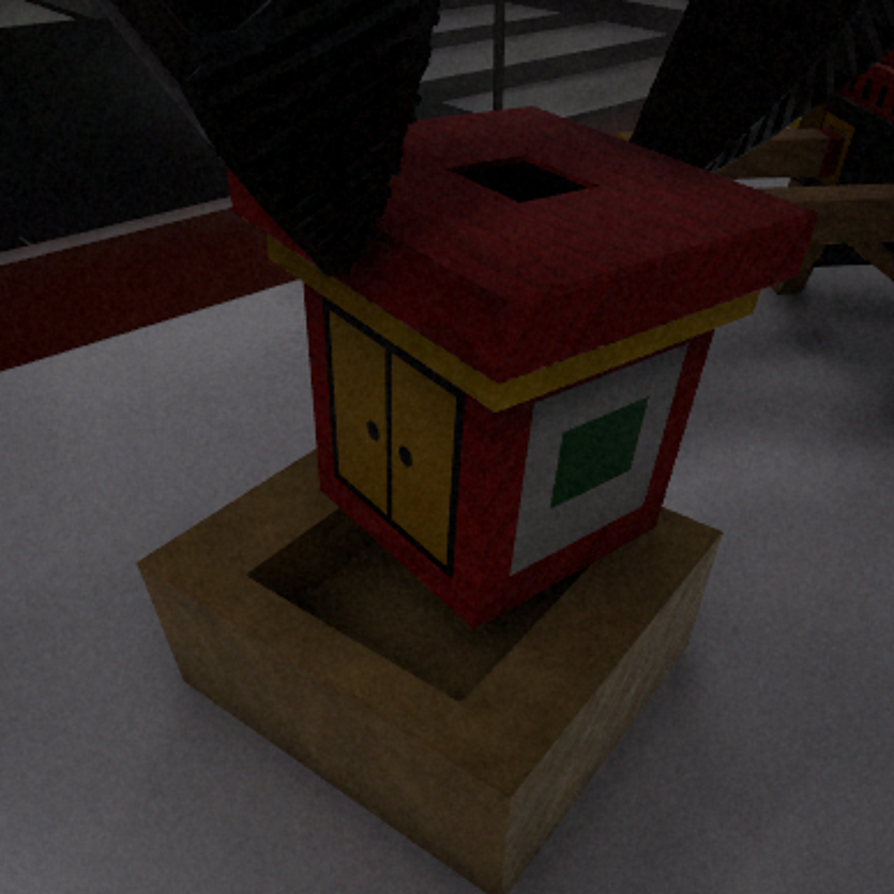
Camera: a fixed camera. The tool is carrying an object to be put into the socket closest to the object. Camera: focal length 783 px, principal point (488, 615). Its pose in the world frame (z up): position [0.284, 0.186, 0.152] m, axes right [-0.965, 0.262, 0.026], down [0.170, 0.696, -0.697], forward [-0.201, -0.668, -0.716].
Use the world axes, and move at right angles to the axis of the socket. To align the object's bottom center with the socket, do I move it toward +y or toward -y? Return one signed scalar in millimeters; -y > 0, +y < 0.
-10.5
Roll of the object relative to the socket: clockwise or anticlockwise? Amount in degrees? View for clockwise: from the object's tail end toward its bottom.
Clockwise, 14°
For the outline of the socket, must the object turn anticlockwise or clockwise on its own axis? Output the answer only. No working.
Anticlockwise
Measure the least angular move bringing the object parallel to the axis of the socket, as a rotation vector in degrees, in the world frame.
[0, 3, 0]
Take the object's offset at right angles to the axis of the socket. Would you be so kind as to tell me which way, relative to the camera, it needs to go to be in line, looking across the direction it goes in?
Toward the camera
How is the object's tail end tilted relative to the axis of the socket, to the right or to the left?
Right
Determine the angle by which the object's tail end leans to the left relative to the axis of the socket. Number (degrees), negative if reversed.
-3
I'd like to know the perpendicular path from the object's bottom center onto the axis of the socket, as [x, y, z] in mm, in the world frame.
[14.6, 10.5, 0.0]
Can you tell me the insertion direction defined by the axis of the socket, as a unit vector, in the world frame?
[0.00, 0.00, -1.00]
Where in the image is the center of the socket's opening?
(434, 557)
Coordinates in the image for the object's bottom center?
(488, 509)
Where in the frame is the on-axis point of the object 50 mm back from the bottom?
(511, 287)
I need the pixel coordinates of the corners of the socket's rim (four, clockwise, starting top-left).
(244, 575), (416, 452), (612, 541), (460, 703)
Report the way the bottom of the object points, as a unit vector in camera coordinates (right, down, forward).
[-0.08, 0.70, 0.71]
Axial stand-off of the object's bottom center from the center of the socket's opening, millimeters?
2.3 mm
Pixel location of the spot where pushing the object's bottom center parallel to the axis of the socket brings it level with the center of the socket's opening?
(487, 517)
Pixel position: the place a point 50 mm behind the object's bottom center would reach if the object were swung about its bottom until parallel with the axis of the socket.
(495, 287)
